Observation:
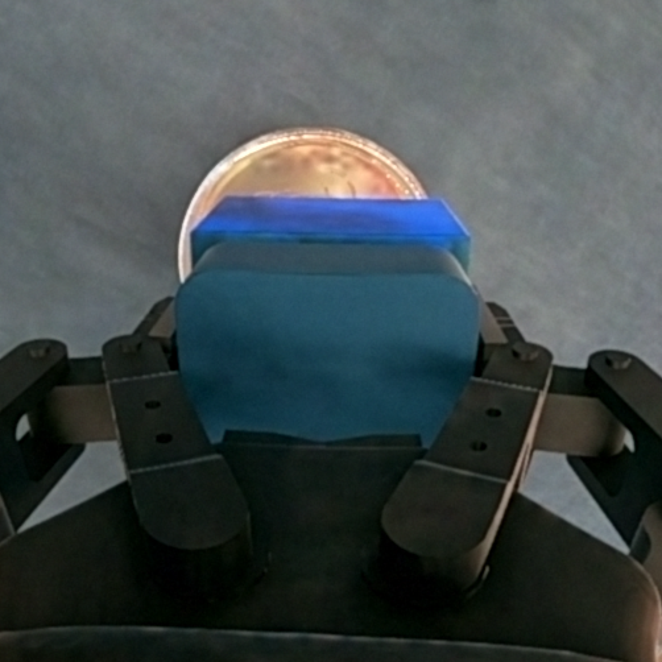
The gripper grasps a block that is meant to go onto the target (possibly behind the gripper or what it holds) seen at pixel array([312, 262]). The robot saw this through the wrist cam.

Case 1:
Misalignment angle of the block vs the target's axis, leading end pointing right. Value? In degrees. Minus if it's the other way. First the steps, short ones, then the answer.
Leading end at (331, 301)
50 mm back along its center line: (326, 390)
If it were straight, that would be at (360, 376)
The difference has a component of 36.7 px left
At about 4.75 px/mm, that's 36.7 / 4.75 = 7.7 mm
Its rear end leans asin(7.7 / 50) = 9° that way, so its leading end points right
Final answer: 9

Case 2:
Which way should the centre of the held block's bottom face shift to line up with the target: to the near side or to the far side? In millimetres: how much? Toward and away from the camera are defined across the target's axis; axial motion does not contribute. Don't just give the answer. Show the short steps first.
Leading end at (331, 301), target at (312, 262)
Gap along the axis ≈ 12.2 mm
Pushed straight on, it lands at (326, 289)
Its miss has a component of 29.7 px to the far side
Scale that way ≈ 3.07 px/mm
Offset = 29.7 / 3.07 = 9.7 mm
Final answer: Near side, 9.7 mm

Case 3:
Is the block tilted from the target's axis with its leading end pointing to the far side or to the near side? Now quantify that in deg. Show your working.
Leading end at (331, 301)
50 mm back along its center line: (326, 390)
If it were straight, that would be at (360, 376)
The difference has a component of 3.1 px to the far side
At about 4.11 px/mm, that's 3.1 / 4.11 = 0.8 mm
Its rear end leans asin(0.8 / 50) = 1° that way, so its leading end points to the near side
Final answer: Near side, 1 degree
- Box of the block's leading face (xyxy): [222, 195, 444, 392]
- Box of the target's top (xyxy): [179, 127, 441, 382]
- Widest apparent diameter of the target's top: 263 px
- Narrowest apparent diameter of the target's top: 252 px
